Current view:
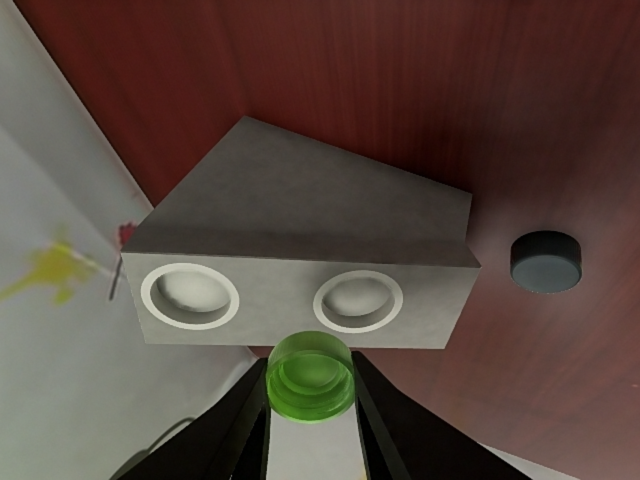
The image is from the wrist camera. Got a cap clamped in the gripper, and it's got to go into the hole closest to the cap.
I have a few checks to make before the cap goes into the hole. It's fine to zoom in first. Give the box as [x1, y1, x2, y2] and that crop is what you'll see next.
[140, 180, 440, 480]
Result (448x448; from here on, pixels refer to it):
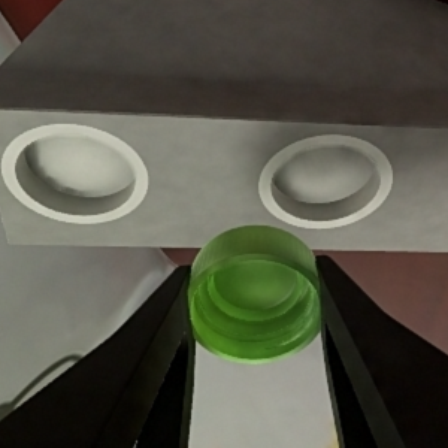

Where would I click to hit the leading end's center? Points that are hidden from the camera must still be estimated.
(255, 273)

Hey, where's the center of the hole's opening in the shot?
(325, 185)

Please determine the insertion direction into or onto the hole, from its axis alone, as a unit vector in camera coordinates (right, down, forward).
[-0.06, -0.56, 0.83]

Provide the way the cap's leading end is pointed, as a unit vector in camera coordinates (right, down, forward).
[-0.04, -0.33, 0.94]

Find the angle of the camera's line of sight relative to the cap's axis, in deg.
39°

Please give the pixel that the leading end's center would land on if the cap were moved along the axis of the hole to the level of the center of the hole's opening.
(251, 186)

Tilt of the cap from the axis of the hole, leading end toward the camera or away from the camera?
away

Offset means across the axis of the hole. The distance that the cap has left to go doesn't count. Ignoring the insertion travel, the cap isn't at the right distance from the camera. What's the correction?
Move it farther from the camera.
